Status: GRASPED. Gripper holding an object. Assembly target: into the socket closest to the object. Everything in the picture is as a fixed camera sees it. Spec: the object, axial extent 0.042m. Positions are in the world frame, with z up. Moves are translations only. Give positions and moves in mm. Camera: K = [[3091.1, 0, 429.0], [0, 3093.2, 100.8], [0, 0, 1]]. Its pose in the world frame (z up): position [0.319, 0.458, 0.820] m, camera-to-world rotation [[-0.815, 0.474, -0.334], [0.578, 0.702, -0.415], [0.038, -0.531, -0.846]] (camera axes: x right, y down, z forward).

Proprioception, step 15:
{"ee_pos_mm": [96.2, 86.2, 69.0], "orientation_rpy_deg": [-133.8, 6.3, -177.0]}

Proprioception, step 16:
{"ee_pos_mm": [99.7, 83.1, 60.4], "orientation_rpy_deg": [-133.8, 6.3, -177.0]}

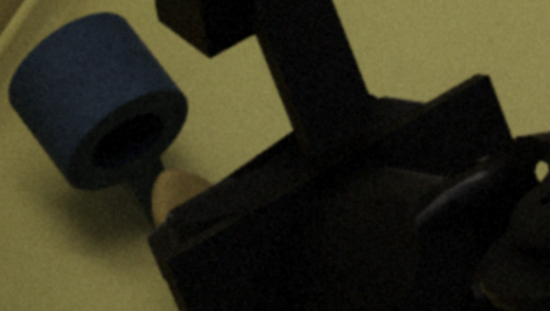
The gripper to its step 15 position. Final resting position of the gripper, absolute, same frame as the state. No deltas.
[96.2, 86.2, 69.0]
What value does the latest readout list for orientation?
[-133.8, 6.3, -177.0]
